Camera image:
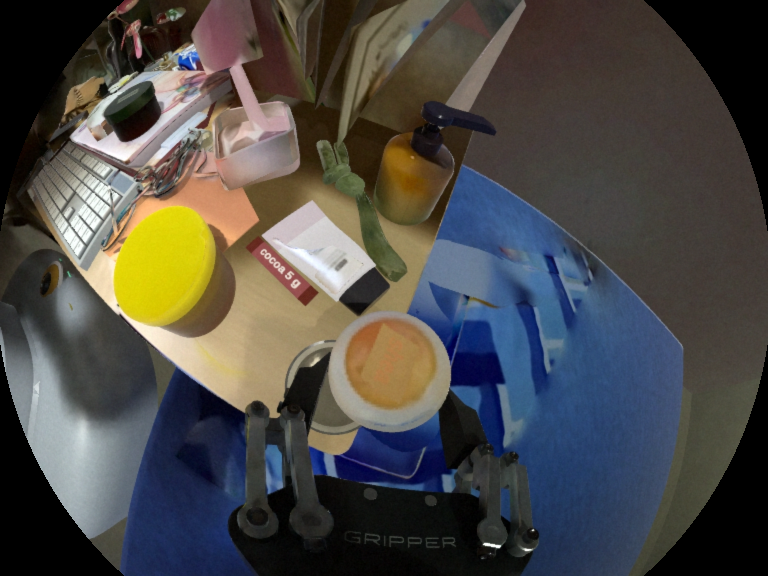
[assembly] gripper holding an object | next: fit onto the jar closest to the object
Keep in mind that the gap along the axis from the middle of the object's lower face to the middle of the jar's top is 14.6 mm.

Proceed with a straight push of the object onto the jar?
Not yet. Swing the object's back end 3° left and 7° down in the image, pivoting on its leading end. Move the object 31.5 mm left and 9.4 mm down in the image. Then guide it straight on.
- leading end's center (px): (387, 373)
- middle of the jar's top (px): (333, 387)
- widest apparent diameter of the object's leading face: 114 px
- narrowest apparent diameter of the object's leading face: 109 px
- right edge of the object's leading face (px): (440, 372)
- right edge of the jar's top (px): (382, 388)
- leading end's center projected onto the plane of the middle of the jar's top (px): (382, 374)
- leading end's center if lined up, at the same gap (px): (333, 387)
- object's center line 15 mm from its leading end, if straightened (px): (392, 372)
